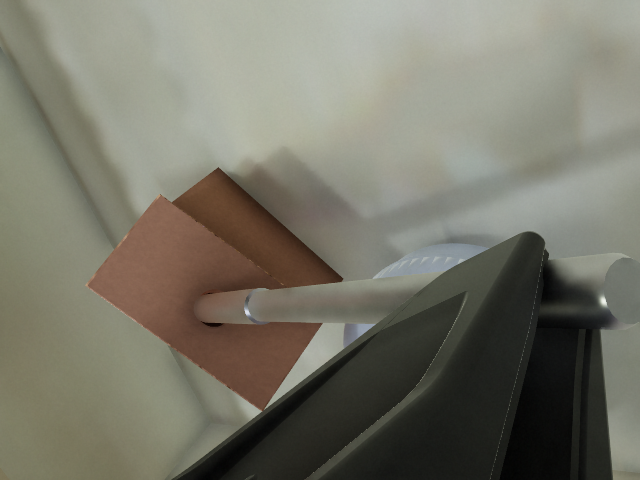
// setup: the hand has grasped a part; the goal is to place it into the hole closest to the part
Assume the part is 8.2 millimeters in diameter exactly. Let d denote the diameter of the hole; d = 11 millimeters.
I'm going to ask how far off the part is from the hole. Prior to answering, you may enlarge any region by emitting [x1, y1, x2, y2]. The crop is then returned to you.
[150, 250, 260, 360]
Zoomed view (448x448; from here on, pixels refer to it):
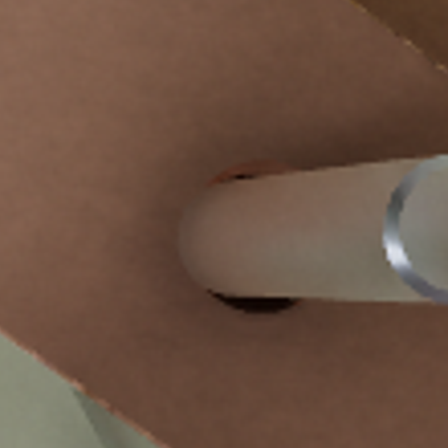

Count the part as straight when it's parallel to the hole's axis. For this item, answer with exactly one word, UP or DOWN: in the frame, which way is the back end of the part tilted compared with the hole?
DOWN

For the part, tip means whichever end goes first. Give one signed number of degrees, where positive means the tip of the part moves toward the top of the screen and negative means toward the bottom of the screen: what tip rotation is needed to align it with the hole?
-3

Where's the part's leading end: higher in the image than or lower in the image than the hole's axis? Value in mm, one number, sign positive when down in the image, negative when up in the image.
+0.2

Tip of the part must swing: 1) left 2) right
2

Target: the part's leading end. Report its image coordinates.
(234, 238)

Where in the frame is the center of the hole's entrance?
(263, 236)

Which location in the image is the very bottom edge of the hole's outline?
(261, 313)

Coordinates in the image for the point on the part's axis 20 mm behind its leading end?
(309, 234)

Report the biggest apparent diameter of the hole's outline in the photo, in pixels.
155 px

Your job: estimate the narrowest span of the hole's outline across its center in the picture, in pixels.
151 px

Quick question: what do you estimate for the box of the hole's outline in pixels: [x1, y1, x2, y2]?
[185, 160, 339, 312]

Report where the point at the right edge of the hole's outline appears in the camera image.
(340, 237)

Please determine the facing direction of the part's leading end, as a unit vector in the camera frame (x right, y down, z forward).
[-0.40, 0.10, 0.91]

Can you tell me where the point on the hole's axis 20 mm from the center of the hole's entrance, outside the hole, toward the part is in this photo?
(282, 217)

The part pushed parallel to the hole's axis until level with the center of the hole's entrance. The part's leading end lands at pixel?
(233, 239)

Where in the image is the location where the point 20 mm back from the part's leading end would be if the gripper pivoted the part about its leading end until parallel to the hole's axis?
(250, 219)

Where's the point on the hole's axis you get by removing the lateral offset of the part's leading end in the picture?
(264, 235)

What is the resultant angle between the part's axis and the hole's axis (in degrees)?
11°
